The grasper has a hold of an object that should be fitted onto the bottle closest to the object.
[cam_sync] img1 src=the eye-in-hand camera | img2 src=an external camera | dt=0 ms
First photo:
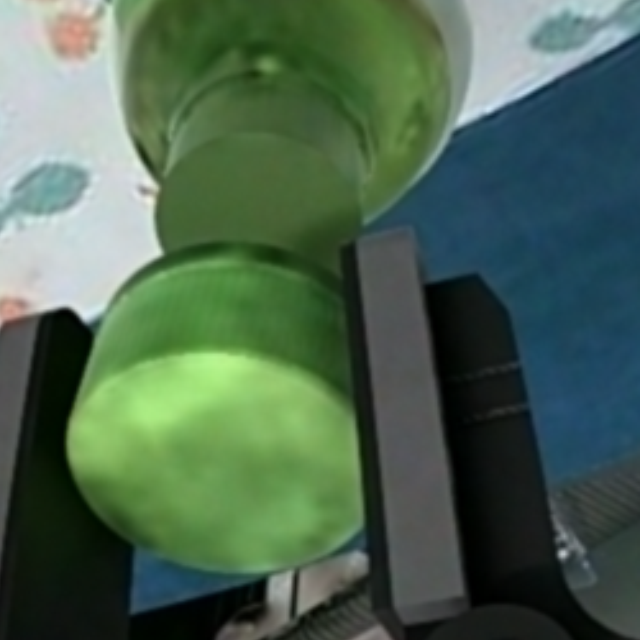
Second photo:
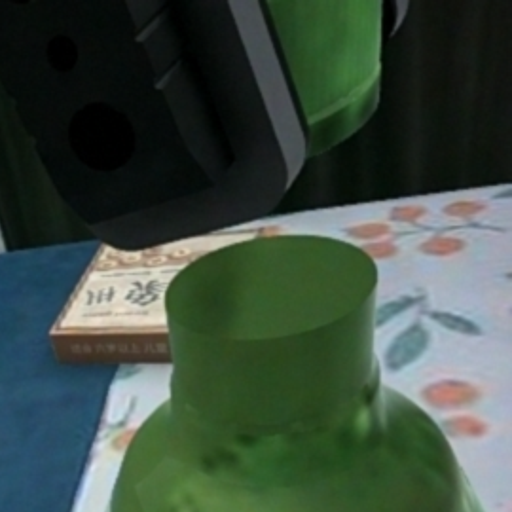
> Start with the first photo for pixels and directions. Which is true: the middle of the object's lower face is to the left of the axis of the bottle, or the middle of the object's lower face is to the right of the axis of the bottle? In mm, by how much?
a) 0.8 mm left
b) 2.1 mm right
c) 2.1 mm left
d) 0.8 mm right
d

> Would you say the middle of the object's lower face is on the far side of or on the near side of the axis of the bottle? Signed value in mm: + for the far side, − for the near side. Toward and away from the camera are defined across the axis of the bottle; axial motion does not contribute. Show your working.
The first photo: leading end at (241, 362), bottle at (257, 227)
The second photo: leading end at (227, 126), bottle at (264, 282)
Let g be the gap along the axis, d the offset away from the first photo's camera, and s the offset to the right in the first photo
s ≈ 0.8 mm
In the first photo it looks 14.2 mm out along the axis: 0.55 g + 0.84 d - 0.01 s = 14.2
In the second photo it looks 18.7 mm out along the axis: 0.86 g + 0.37 d - 0.35 s = 18.7
Solving: g = 20.6 mm, d = 3.4 mm
So: 3.4

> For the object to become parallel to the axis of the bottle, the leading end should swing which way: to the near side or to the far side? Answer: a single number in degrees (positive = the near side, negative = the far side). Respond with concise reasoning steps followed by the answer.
Leading end at (241, 362)
10 mm back along its center line: (230, 428)
If it were straight, that would be at (230, 429)
The difference has a component of 1.7 px to the near side
At about 7.25 px/mm, that's 1.7 / 7.25 = 0.2 mm
Its back end leans asin(0.2 / 10) = 1° that way, so its leading end points to the far side
So: 1
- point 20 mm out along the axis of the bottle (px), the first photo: (238, 332)
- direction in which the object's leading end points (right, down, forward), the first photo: [0.11, -0.60, 0.80]
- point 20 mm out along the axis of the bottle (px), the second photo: (255, 131)
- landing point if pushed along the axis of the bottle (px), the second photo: (239, 278)
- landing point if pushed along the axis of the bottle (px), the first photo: (259, 252)

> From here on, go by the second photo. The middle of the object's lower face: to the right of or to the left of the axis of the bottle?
left
